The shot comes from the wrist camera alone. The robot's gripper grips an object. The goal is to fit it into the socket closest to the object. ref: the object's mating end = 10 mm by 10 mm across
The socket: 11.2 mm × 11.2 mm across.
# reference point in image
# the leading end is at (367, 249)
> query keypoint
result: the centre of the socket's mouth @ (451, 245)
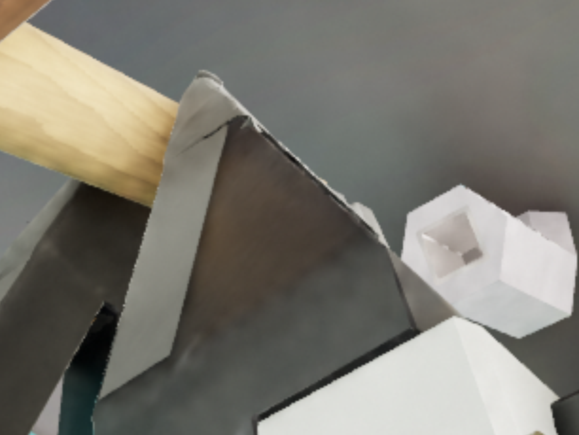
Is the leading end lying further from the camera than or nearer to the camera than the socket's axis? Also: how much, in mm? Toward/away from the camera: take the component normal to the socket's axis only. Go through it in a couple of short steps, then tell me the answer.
Leading end at (367, 249), socket at (451, 245)
Gap along the axis ≈ 34.8 mm
Pushed straight in, it lands at (452, 286)
Its miss has a component of 19.1 px nearer to the camera
Scale that way ≈ 4.26 px/mm
Offset = 19.1 / 4.26 = 4.5 mm
Answer: 4.5 mm nearer

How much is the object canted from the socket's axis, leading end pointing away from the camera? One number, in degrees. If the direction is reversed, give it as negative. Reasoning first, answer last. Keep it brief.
If it were straight, the object would be seen about 34° from end-on
It's seen about 29° from end-on
Its rear end leans 34 - 29 = 5° nearer to the camera, so its leading end points further from the camera
Answer: +5

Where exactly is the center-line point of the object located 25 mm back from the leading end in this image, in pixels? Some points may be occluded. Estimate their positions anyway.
(301, 219)

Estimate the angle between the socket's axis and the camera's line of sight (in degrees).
30

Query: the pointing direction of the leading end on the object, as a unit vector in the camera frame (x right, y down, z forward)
[0.58, 0.26, 0.77]
